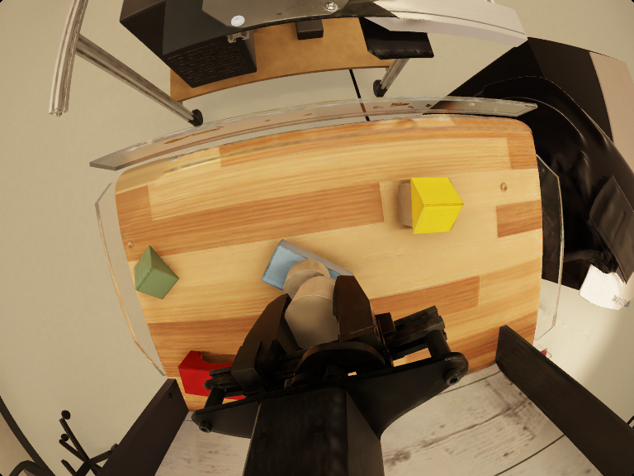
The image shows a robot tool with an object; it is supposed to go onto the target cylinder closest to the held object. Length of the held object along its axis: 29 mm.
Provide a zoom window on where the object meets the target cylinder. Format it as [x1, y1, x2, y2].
[230, 220, 370, 360]
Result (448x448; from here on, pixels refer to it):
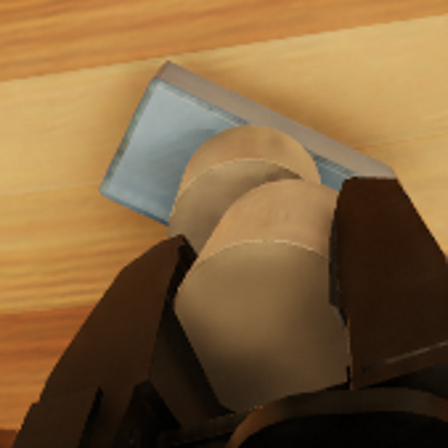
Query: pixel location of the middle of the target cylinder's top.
[249, 238]
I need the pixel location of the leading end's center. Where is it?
[296, 258]
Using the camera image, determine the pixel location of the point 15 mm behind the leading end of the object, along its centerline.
[284, 294]
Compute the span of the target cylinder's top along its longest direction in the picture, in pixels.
165
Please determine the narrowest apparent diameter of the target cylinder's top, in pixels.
153
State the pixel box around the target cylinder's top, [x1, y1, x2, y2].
[167, 159, 332, 312]
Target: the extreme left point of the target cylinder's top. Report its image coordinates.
[166, 241]
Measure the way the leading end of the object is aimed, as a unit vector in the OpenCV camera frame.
[0.14, -0.14, 0.98]
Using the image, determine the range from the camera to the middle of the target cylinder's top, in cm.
15.2 cm
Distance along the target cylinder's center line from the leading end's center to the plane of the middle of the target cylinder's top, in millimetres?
5.6 mm
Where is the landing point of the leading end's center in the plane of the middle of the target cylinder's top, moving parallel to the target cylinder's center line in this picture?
[294, 247]
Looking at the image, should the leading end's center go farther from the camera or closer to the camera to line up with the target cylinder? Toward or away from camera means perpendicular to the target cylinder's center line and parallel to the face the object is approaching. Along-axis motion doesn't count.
Closer
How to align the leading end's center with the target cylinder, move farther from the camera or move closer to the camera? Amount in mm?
2.1 mm closer
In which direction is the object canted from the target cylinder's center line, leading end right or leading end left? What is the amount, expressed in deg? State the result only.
9° right
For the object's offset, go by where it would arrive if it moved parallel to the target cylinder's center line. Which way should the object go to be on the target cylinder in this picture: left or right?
left
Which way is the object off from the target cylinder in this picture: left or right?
right
